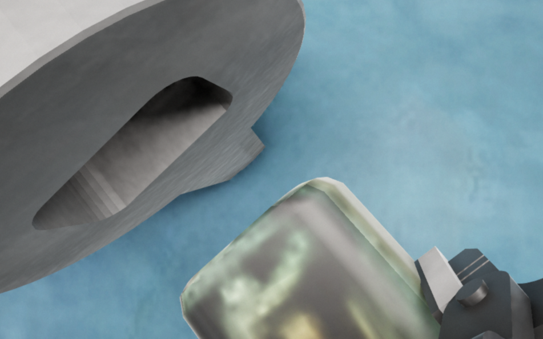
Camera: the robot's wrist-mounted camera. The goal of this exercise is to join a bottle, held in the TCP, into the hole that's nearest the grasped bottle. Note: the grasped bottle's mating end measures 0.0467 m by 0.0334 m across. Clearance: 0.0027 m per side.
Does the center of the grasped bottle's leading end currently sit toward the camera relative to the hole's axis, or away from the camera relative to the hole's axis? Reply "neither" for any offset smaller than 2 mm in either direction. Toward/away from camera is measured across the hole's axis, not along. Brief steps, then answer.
Leading end at (255, 230), hole at (141, 157)
Gap along the axis ≈ 31.8 mm
Pushed straight in, it lands at (175, 134)
Its miss has a component of 1.9 px away from the camera
Scale that way ≈ 1.4 px/mm
Offset = 1.9 / 1.4 = 1.4 mm
=> neither
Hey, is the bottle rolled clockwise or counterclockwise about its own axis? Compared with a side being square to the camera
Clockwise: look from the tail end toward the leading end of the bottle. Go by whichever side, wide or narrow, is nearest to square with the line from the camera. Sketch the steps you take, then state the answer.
Across its leading end, its midline runs from (194, 284) to (319, 173)
Square to the camera, that would run from (186, 288) to (320, 175)
So it's rolled about 17° counterclockwise
=> counterclockwise
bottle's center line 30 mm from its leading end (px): (337, 330)
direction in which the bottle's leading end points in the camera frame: [-0.64, -0.74, 0.17]
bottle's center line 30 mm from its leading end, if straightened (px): (337, 329)
